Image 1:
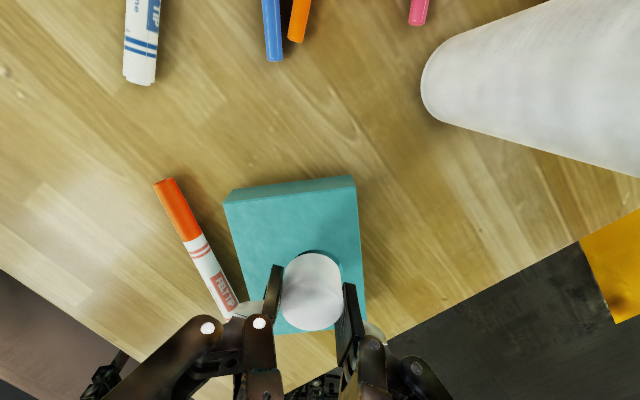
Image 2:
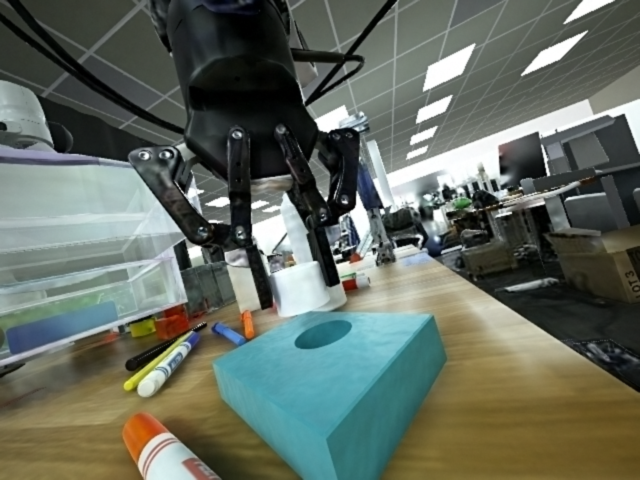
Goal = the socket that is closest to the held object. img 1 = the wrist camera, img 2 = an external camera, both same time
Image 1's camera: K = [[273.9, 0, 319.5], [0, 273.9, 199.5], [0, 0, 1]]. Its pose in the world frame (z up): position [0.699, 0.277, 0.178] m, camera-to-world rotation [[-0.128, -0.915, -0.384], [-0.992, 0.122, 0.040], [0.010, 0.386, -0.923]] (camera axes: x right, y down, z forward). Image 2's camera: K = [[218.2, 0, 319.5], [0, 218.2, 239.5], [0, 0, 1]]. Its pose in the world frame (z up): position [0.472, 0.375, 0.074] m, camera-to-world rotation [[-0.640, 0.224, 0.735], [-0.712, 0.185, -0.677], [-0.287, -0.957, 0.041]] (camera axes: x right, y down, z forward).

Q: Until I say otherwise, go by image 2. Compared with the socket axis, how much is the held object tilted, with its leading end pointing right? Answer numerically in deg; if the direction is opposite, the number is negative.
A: -1
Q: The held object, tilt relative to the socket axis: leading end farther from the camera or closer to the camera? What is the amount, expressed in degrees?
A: 0°
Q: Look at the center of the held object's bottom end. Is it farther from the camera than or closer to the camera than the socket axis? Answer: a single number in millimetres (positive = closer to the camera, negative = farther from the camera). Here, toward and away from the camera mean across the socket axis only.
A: -7.8
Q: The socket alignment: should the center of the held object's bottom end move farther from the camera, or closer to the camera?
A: closer
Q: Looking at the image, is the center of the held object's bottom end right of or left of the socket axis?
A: left
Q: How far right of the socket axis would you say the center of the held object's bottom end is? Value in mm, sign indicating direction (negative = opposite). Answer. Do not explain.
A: -6.4
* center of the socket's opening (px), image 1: (315, 272)
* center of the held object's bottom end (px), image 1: (312, 276)
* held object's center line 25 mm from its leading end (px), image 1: (312, 307)
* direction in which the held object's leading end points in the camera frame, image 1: [-0.02, -0.39, 0.92]
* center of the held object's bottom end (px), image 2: (304, 306)
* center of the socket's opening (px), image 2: (323, 333)
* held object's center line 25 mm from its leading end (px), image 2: (294, 268)
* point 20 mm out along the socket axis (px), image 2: (313, 301)
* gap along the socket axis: 17.4 mm
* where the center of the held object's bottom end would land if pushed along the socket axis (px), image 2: (312, 332)
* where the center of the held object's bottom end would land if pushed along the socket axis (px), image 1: (312, 260)
